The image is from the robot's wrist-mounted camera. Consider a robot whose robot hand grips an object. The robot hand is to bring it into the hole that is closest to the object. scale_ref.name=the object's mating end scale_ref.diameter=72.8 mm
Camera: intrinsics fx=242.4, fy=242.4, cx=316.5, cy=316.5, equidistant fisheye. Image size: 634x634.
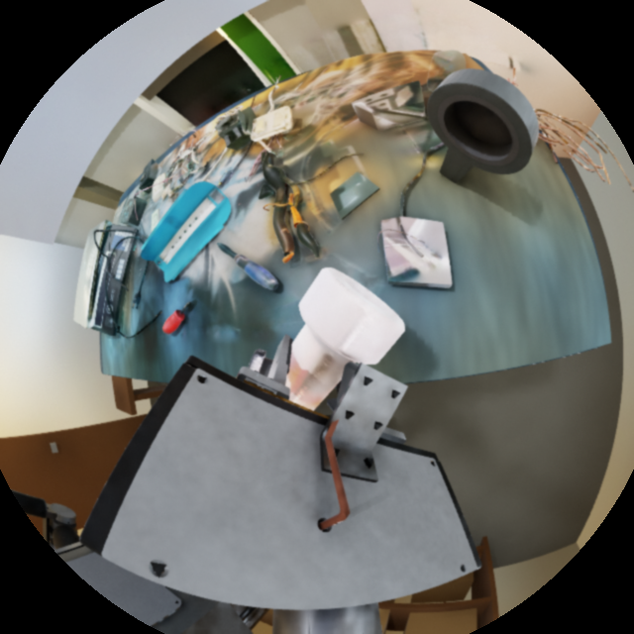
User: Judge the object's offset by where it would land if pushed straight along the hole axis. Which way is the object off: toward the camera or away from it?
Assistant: Toward the camera, 16 mm.
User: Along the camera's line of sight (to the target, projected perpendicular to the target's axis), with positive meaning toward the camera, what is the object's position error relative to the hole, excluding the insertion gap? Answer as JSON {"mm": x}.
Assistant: {"mm": 16}
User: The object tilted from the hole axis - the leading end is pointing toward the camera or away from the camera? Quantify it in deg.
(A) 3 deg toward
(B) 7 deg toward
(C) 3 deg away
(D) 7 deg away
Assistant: B
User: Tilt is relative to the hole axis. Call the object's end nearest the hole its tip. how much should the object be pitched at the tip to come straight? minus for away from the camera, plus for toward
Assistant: -7°
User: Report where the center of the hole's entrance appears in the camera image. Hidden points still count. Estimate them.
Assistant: [477, 132]
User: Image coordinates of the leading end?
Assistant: [367, 294]
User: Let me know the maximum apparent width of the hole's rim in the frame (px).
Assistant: 78
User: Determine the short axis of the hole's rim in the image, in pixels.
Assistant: 47
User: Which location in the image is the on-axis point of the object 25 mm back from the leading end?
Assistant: [346, 322]
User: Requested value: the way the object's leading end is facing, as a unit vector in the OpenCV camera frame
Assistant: [0.55, -0.78, -0.31]
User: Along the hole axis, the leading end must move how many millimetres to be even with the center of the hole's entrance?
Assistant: 198 mm
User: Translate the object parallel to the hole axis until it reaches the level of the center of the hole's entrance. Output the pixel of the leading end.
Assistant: [483, 123]
